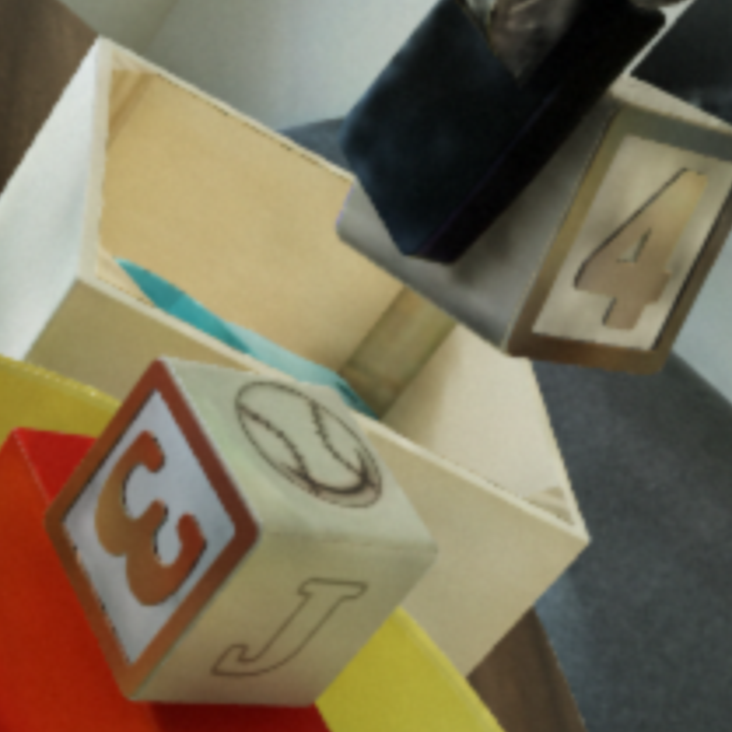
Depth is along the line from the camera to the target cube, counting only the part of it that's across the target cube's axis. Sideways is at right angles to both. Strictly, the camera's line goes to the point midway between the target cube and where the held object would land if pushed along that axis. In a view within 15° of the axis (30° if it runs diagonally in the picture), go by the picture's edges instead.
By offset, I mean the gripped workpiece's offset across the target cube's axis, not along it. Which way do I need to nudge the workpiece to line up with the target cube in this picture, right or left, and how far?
Left, 7 mm
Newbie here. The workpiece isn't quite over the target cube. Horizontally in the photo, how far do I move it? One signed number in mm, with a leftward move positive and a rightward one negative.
+7 mm
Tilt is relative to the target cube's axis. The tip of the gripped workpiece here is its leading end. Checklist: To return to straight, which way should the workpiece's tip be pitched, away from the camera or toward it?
The tip should be pitched 7° away from the camera.
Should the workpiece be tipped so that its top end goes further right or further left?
right
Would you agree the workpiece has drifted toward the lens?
No
